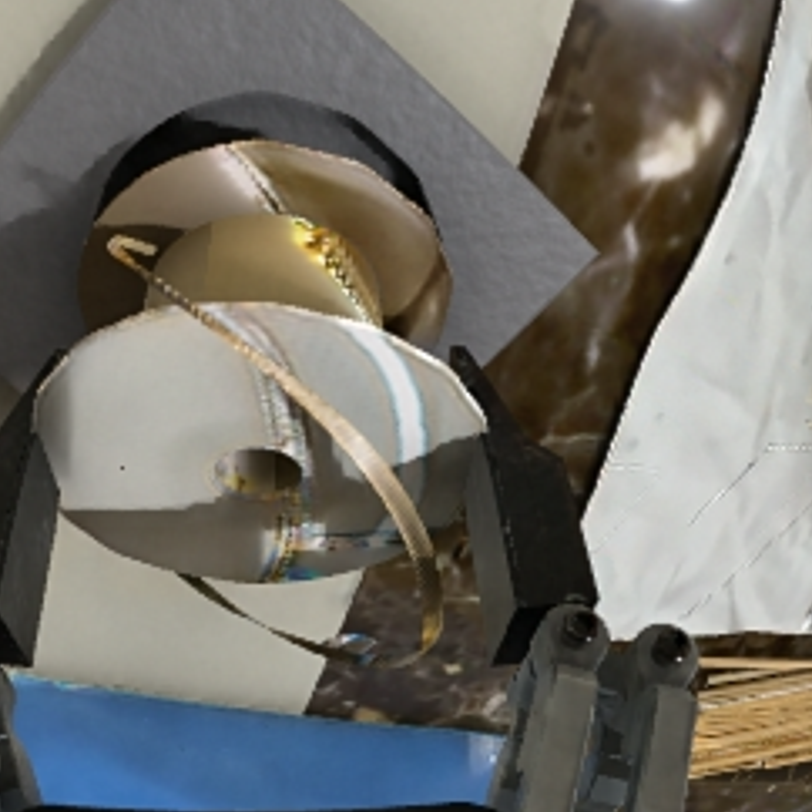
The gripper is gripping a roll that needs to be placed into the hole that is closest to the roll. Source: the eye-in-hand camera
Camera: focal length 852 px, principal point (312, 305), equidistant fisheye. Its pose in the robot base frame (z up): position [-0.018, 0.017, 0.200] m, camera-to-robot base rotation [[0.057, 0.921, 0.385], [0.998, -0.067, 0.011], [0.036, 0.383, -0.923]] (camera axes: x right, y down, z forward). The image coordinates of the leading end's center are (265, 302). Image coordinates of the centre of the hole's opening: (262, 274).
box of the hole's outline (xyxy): [82, 94, 443, 431]
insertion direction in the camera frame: [-0.04, -0.38, 0.92]
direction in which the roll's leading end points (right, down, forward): [-0.02, -0.68, 0.74]
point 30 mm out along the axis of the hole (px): (259, 331)
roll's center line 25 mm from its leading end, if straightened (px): (262, 356)

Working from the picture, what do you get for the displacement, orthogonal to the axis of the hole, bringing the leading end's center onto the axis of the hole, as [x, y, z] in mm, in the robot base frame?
[-0.5, -0.7, 0.0]

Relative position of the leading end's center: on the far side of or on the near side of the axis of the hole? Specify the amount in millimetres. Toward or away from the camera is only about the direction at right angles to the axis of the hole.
0 mm

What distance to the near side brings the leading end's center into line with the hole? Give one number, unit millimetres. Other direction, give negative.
0

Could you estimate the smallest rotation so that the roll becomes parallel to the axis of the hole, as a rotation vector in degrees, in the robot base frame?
[-2, -20, 0]

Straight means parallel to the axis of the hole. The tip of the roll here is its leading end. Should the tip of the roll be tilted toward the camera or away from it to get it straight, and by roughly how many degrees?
Away from the camera, 20°

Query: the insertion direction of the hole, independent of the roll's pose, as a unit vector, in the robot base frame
[0.00, 0.00, -1.00]
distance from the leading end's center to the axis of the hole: 1 mm
